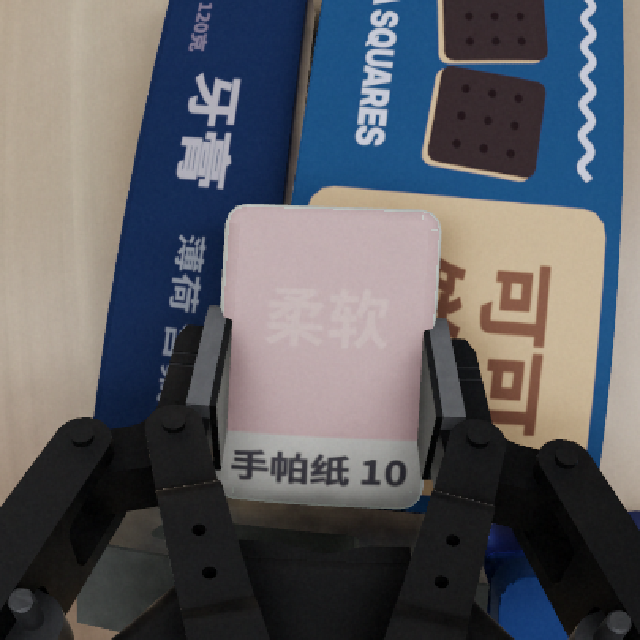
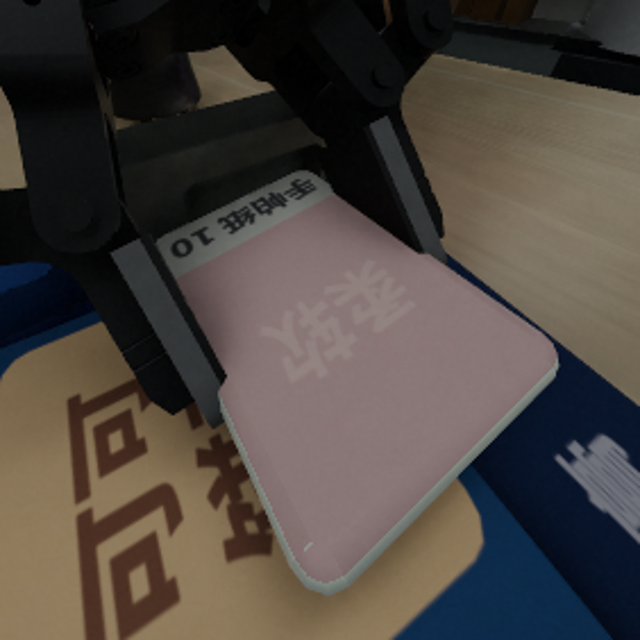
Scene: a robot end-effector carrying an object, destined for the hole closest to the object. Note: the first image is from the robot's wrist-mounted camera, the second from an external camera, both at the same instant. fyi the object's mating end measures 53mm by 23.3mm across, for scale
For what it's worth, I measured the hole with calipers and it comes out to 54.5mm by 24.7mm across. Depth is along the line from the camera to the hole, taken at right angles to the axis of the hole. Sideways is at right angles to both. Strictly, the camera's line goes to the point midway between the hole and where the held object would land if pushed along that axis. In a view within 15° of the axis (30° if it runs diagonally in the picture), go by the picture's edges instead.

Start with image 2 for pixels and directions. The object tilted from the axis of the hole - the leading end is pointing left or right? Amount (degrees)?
0.8 degrees right
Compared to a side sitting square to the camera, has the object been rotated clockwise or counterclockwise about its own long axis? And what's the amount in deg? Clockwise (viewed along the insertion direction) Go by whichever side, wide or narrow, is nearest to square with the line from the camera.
16.4 degrees clockwise
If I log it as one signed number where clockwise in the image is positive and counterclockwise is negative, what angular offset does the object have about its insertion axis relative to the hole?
-7.4°
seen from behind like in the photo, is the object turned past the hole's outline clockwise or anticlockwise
anticlockwise
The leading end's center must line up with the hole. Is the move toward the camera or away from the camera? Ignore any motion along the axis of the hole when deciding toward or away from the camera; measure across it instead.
Away
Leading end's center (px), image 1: [315, 499]
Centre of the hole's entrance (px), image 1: [256, 538]
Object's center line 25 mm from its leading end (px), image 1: [322, 406]
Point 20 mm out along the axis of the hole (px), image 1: [259, 467]
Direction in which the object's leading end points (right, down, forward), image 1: [-0.07, 0.98, -0.20]
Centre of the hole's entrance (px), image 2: [260, 192]
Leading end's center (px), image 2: [237, 224]
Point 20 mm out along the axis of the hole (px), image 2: [291, 223]
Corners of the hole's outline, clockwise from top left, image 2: [180, 188], [324, 140], [318, 195], [194, 245]
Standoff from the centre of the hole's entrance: 13.2 mm
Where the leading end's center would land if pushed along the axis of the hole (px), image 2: [219, 202]
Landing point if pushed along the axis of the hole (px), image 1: [313, 546]
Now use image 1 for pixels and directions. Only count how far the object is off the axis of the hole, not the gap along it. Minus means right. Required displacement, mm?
15.1 mm
